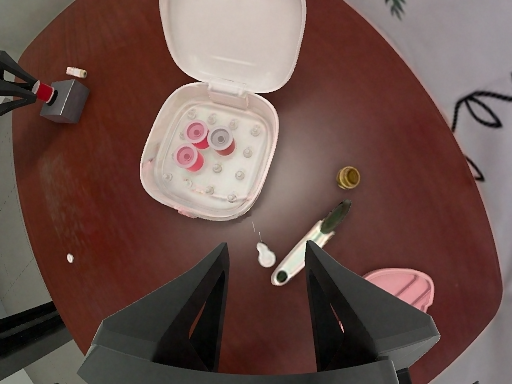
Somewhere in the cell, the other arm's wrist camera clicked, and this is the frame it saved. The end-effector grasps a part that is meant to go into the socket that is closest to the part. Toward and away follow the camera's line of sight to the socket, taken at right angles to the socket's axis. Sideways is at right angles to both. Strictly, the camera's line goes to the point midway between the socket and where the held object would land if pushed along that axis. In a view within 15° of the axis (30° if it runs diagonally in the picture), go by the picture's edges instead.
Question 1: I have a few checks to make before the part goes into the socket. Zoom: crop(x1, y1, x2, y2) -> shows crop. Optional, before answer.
crop(0, 50, 100, 150)
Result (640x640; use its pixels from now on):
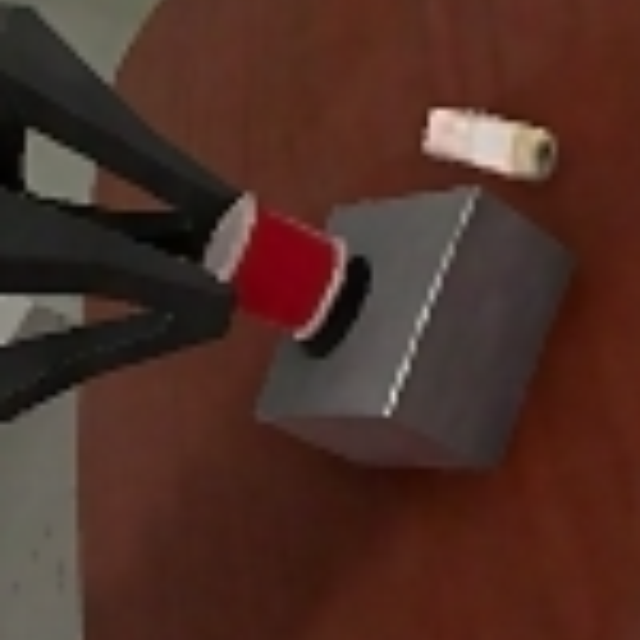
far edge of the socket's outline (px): (314, 295)
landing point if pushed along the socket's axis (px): (345, 304)
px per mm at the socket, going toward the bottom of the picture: 4.7
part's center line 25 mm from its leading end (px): (231, 250)
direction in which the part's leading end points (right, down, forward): [0.20, 0.07, 0.98]

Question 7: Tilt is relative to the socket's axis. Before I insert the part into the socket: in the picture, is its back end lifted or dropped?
Dropped

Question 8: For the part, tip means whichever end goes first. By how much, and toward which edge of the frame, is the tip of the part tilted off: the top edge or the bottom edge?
5° toward the top edge
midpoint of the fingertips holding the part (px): (242, 269)

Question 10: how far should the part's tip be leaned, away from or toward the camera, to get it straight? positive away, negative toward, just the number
+7°

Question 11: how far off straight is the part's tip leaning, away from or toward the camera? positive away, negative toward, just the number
-7°

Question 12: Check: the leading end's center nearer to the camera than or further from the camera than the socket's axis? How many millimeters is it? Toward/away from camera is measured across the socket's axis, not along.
Unclear from this view: probably between 9.0 mm nearer and 5.0 mm further. A closer look or another angle would help.
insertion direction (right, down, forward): [0.05, 0.09, 1.00]
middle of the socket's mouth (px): (335, 307)
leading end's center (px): (320, 290)
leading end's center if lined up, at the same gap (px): (310, 293)
